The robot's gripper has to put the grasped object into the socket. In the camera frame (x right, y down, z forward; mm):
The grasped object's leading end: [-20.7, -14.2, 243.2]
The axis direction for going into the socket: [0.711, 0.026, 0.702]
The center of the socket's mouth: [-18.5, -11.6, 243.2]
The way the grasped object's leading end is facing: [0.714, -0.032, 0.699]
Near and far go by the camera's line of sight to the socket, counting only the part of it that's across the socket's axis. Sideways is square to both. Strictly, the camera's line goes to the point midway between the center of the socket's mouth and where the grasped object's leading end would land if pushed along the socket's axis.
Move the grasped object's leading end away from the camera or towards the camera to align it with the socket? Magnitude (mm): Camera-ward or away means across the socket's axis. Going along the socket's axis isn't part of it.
towards, 1.7 mm
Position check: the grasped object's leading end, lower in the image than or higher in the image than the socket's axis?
higher
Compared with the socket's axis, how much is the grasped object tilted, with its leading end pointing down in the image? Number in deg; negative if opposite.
-3
